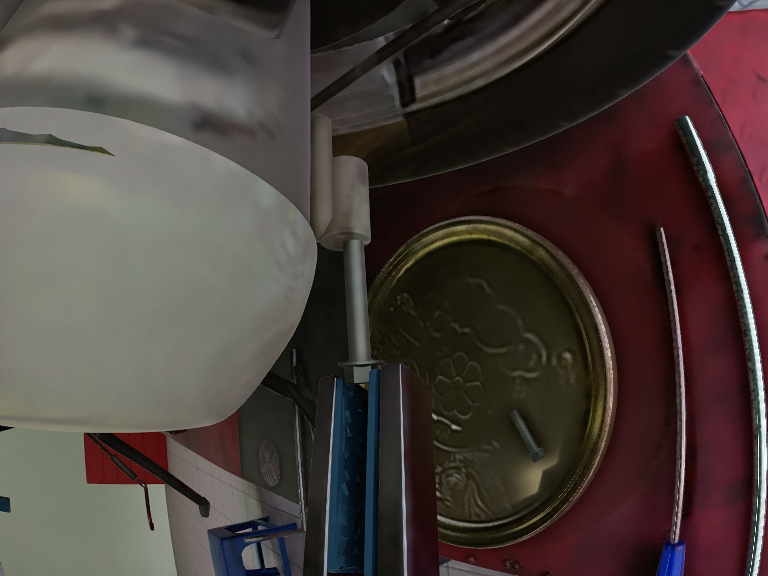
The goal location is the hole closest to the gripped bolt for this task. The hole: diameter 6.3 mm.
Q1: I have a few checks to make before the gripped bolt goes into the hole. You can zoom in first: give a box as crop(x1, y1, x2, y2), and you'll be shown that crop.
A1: crop(270, 190, 420, 340)
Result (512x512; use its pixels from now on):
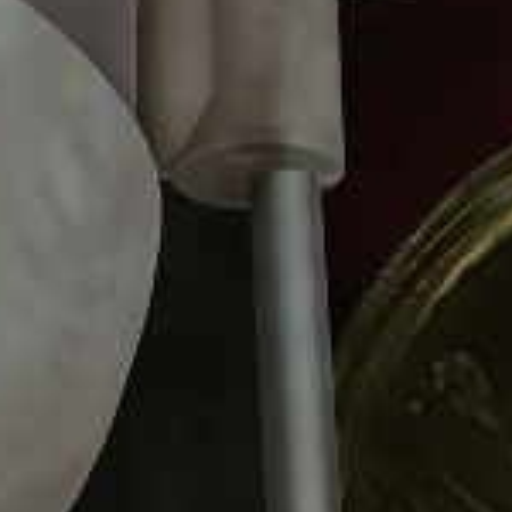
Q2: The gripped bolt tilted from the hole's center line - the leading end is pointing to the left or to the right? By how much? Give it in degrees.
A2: left, 1°
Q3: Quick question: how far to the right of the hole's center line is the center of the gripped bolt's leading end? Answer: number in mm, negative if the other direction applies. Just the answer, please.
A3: 2.3
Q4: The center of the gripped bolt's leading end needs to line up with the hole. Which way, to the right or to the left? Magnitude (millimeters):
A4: left, 2.3 mm
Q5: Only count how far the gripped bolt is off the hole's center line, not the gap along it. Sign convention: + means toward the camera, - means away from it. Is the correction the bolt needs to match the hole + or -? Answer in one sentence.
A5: The correction is -.
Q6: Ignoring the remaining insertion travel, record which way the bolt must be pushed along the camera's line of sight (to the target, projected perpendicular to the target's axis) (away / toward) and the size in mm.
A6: Away, 2.8 mm
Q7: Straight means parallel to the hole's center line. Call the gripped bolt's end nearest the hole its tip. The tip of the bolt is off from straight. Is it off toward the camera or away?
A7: toward
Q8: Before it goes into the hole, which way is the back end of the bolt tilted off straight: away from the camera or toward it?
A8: The back end is tilted 4° away from the camera.
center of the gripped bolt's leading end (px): [283, 174]
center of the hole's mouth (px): [257, 179]
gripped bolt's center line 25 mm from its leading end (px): [301, 473]
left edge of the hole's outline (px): [219, 180]
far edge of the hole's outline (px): [257, 193]
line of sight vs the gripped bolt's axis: 71°
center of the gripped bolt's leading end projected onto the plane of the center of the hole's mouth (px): [283, 165]
